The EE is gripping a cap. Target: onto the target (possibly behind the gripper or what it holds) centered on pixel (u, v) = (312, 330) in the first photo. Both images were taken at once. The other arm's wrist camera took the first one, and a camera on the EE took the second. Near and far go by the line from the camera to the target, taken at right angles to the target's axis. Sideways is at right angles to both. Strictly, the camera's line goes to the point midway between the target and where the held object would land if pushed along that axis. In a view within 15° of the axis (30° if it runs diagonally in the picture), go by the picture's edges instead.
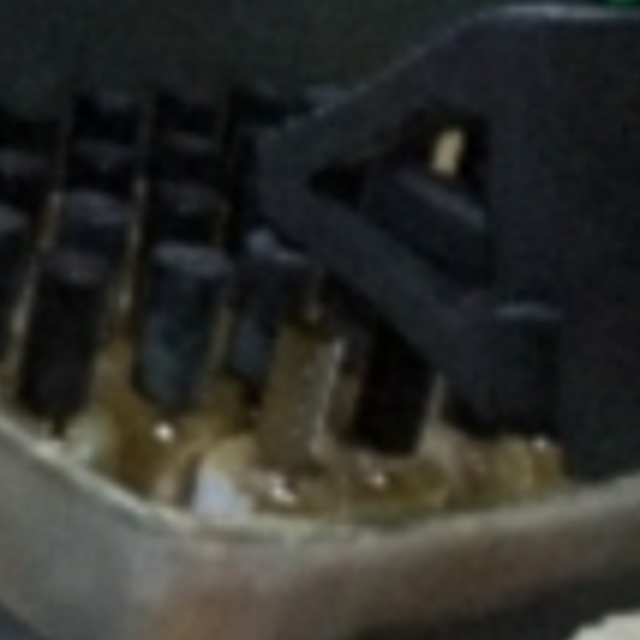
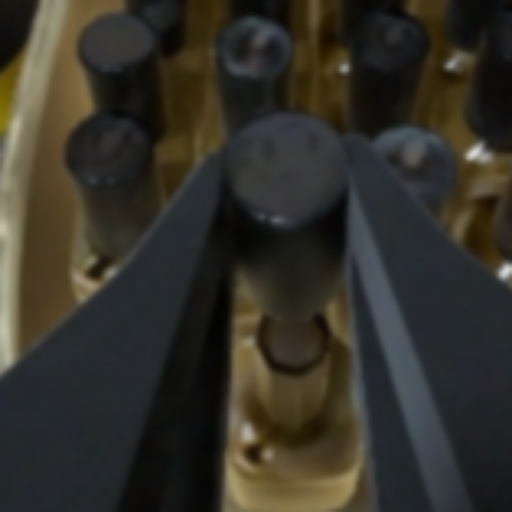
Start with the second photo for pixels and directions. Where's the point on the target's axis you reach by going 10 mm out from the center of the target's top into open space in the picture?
[294, 310]

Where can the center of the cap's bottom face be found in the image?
[291, 265]

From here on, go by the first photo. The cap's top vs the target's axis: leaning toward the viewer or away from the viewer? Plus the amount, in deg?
toward, 2 degrees

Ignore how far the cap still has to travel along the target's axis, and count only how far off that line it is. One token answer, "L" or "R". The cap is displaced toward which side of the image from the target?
L

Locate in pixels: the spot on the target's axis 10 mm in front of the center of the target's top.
[323, 281]

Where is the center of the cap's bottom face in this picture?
[311, 245]

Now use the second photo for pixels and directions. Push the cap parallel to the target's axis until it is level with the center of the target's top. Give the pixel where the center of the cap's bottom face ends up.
[291, 308]

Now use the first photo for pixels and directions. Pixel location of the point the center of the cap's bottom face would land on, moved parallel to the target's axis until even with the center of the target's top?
[294, 320]

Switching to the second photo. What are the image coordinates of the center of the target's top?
[293, 336]

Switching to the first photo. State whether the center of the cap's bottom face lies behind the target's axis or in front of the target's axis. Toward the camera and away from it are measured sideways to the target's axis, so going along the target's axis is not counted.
behind

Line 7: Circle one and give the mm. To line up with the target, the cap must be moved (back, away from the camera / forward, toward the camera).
Forward, toward the camera, 2.5 mm

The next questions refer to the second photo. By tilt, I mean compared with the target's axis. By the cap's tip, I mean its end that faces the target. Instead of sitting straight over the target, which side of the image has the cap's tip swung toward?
Right
